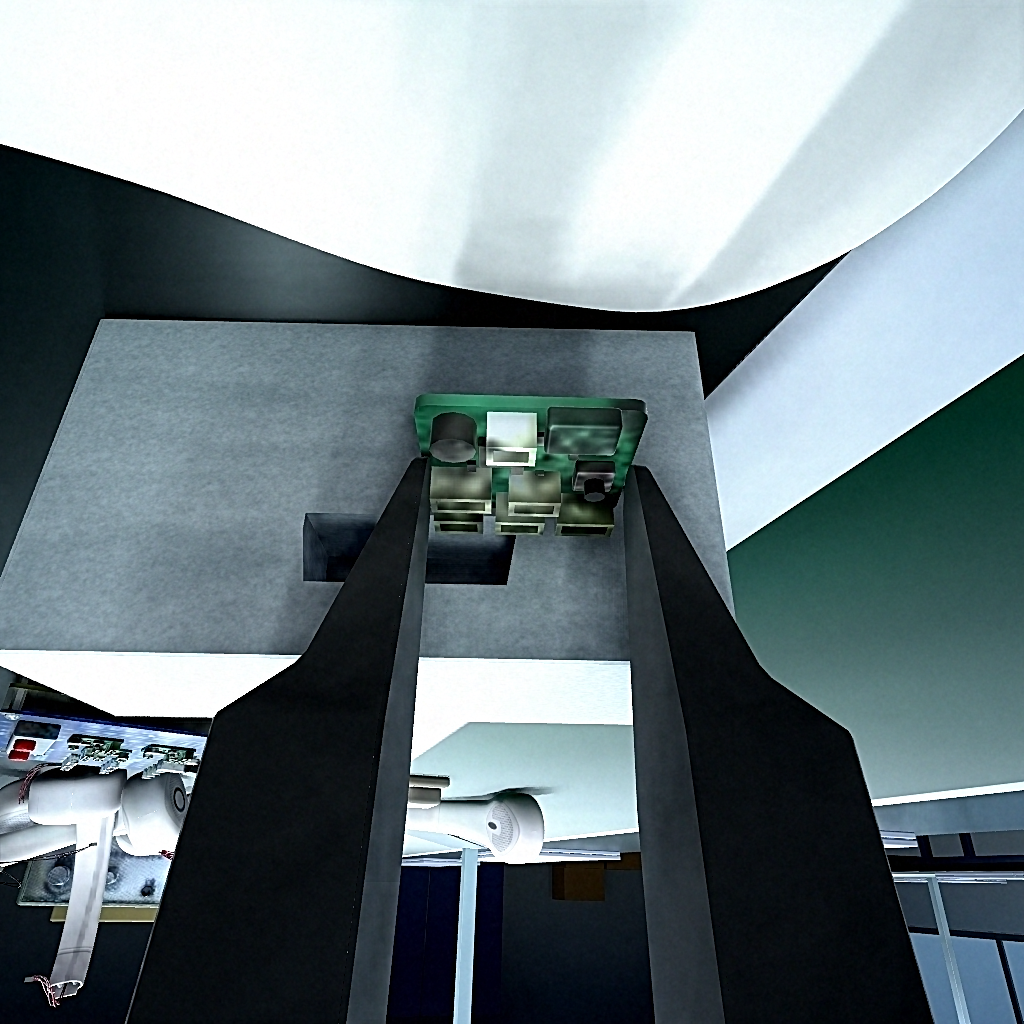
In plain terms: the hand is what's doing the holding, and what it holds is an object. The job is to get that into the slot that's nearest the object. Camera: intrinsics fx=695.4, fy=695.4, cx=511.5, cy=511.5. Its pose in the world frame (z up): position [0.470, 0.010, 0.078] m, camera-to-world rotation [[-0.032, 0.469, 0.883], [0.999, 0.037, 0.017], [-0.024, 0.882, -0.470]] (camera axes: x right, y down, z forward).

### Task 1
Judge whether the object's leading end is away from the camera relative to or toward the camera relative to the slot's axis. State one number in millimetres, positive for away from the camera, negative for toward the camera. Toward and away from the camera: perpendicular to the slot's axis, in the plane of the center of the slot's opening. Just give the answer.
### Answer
1.1
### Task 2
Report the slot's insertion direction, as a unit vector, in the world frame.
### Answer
[1.00, 0.02, 0.00]
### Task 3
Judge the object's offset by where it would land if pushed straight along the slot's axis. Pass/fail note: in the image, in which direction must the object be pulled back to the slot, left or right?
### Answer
Left
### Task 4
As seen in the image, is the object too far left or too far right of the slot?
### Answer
Too far right
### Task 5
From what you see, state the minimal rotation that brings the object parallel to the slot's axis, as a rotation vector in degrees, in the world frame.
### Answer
[0, -2, 1]
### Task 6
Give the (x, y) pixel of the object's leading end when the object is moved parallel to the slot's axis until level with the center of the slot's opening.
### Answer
(521, 529)
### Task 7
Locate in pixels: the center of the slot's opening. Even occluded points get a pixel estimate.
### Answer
(408, 548)
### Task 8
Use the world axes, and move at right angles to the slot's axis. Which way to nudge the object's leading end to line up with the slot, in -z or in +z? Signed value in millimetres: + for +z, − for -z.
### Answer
3.2
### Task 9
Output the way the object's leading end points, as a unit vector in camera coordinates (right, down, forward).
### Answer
[-0.03, 0.44, 0.90]
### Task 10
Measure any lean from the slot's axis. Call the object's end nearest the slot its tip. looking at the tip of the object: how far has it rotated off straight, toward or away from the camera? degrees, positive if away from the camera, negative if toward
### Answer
+2°
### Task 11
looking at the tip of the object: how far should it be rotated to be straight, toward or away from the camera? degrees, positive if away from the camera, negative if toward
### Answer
-2°
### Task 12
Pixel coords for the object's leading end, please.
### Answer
(522, 518)
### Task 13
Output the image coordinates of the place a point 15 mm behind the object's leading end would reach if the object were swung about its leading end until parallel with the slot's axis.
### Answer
(526, 456)
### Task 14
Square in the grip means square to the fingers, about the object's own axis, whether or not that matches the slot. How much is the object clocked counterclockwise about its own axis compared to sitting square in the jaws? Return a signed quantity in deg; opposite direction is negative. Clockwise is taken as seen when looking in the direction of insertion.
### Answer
1
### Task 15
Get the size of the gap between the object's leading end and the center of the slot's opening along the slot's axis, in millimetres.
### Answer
3.1
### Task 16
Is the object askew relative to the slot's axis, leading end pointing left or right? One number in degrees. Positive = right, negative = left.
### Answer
-1
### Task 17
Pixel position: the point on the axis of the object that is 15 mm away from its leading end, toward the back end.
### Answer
(528, 459)
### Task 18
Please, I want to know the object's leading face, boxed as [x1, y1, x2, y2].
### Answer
[430, 497, 614, 539]
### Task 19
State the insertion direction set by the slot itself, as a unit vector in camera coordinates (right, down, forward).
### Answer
[-0.02, 0.47, 0.88]
